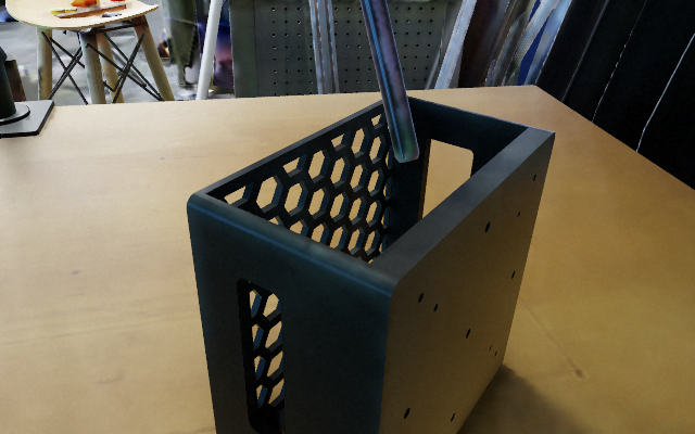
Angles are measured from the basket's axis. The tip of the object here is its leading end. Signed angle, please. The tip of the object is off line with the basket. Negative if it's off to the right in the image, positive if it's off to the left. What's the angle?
-17°
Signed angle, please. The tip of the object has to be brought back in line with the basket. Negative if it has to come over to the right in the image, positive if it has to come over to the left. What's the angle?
17°
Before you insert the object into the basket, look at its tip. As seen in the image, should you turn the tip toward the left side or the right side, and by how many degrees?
The left side, 17 degrees
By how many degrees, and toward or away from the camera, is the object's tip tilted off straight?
21 degrees, toward the camera.
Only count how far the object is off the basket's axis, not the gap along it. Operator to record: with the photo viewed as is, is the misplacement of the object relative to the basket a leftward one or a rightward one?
Rightward
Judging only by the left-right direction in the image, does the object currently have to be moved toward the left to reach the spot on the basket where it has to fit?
Yes
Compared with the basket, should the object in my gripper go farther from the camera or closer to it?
It should go farther from the camera.
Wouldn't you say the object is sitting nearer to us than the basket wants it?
Yes
